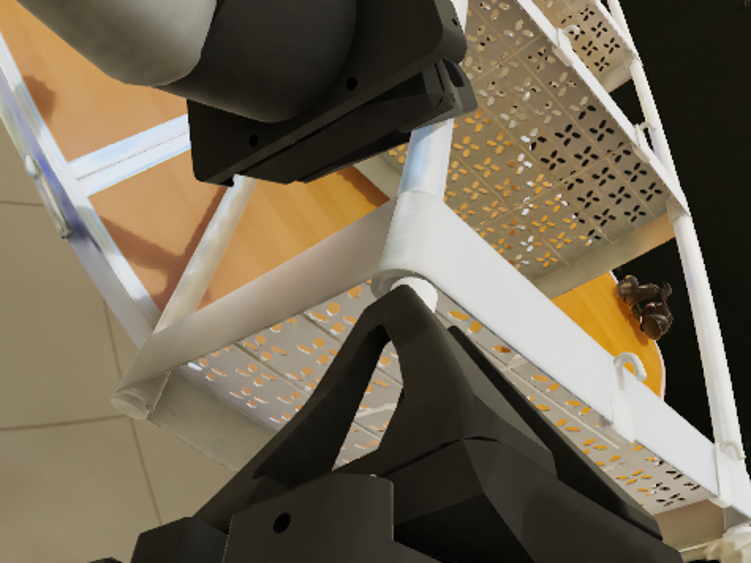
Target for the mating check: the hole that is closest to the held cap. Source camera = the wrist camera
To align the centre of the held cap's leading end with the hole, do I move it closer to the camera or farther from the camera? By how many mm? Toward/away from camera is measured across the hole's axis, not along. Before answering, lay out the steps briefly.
Leading end at (414, 291), hole at (402, 292)
Gap along the axis ≈ 2.2 mm
Pushed straight in, it lands at (415, 285)
Its miss has a component of 9.1 px closer to the camera
Scale that way ≈ 2.2 px/mm
Offset = 9.1 / 2.2 = 4.1 mm
=> 4.1 mm farther
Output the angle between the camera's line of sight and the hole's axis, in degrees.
52
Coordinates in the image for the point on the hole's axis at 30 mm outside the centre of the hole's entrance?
(383, 381)
